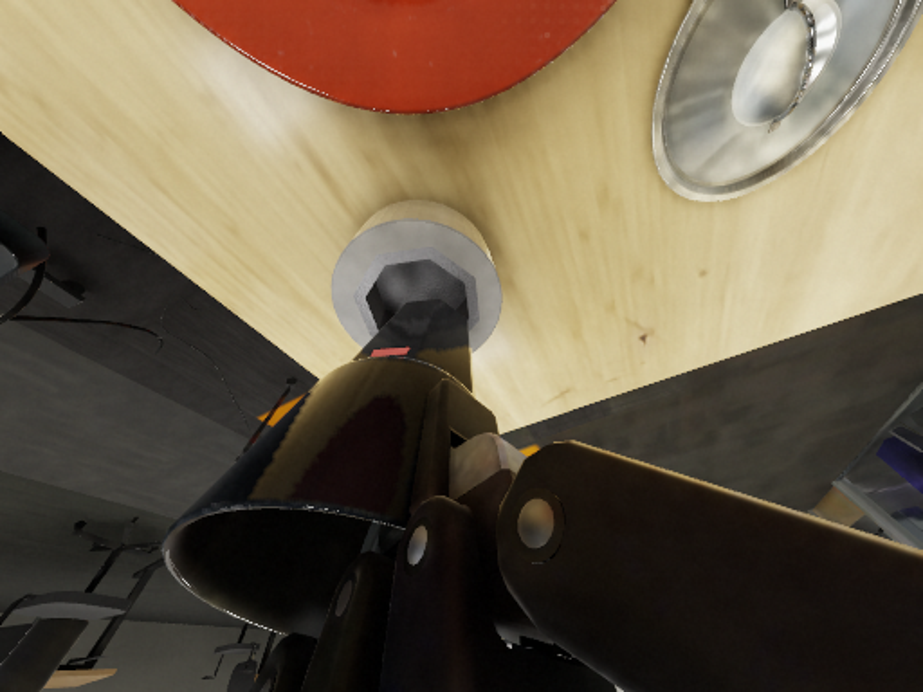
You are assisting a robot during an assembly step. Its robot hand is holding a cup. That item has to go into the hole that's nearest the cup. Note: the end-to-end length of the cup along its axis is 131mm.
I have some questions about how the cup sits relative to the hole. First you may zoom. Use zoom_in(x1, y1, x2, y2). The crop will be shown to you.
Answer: zoom_in(210, 180, 660, 630)
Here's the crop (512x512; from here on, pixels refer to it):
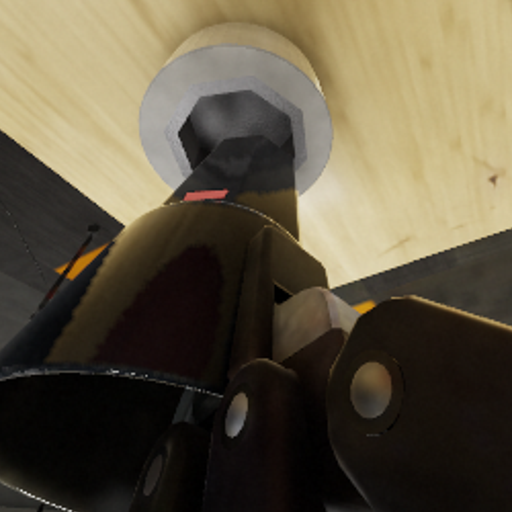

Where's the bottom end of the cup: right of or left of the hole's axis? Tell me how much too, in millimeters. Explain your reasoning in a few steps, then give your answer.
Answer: Leading end at (251, 178), hole at (238, 145)
Gap along the axis ≈ 5.3 mm
Pushed straight in, it lands at (252, 172)
Its miss has a component of 15.5 px right
Scale that way ≈ 1.78 px/mm
Offset = 15.5 / 1.78 = 8.7 mm
Final answer: Right, 8.7 mm

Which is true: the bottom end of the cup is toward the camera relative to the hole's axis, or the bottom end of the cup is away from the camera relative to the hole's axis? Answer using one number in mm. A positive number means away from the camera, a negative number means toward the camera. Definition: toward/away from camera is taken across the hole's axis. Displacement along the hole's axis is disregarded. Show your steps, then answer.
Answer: Leading end at (251, 178), hole at (238, 145)
Gap along the axis ≈ 5.3 mm
Pushed straight in, it lands at (252, 172)
Its miss has a component of 25.3 px away from the camera
Scale that way ≈ 1.46 px/mm
Offset = 25.3 / 1.46 = 17.3 mm
Final answer: 17.3

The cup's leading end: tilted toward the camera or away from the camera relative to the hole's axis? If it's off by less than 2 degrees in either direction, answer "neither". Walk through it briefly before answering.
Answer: If it were straight, the cup would be seen about 37° from end-on
It's seen about 29° from end-on
Its tail end leans 37 - 29 = 8° toward the camera, so its leading end points away from the camera
Final answer: Away

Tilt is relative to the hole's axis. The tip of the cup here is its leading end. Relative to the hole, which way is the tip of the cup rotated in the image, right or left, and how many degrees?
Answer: Right, 8 degrees

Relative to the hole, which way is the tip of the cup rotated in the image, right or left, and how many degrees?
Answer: Right, 8 degrees
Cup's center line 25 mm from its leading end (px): (244, 201)
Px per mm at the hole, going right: 1.8
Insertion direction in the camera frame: [-0.06, -0.63, 0.77]
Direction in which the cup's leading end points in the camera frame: [0.06, -0.49, 0.87]
